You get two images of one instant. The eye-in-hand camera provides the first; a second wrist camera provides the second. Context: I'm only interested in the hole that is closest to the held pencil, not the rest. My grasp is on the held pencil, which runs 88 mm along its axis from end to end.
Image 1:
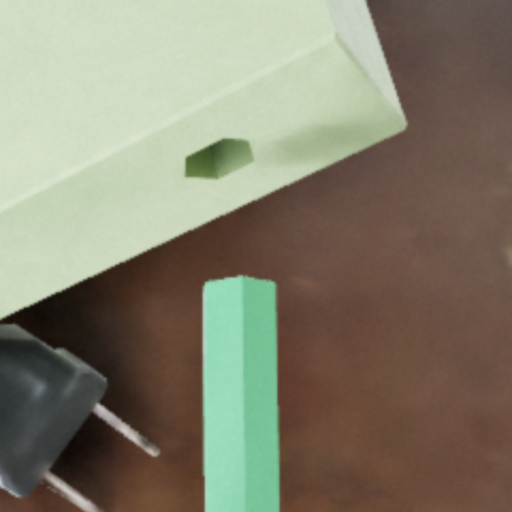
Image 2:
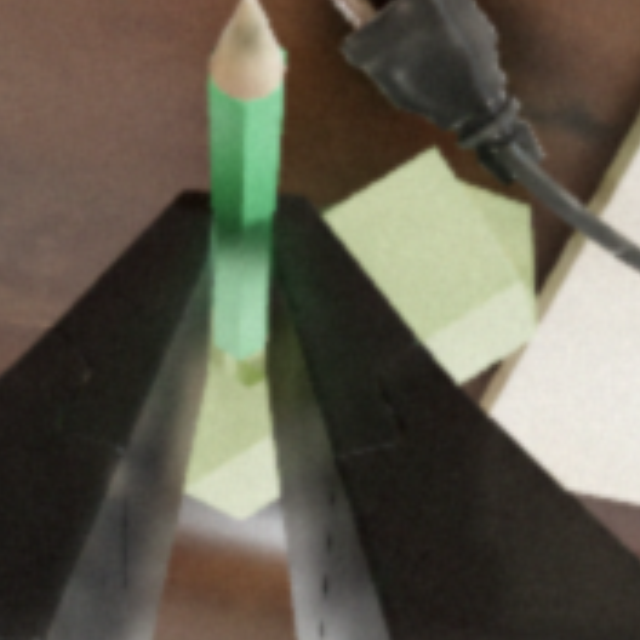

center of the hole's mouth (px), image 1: [220, 159]
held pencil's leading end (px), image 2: [239, 332]
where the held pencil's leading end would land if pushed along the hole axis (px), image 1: [202, 164]

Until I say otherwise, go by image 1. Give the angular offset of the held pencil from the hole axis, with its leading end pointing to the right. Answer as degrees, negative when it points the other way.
15
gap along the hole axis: 13.7 mm
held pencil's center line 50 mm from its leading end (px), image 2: [244, 181]

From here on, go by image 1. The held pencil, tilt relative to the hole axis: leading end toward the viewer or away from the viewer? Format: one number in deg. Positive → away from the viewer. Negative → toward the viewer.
-2

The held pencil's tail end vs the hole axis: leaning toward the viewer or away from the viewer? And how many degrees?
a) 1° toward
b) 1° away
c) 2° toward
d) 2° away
d
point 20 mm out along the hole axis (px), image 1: [274, 340]
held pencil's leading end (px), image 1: [238, 286]
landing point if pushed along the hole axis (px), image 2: [262, 354]
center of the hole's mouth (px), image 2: [249, 356]
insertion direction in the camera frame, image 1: [-0.25, -0.94, 0.21]
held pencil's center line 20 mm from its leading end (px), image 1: [241, 486]
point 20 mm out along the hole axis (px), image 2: [214, 323]
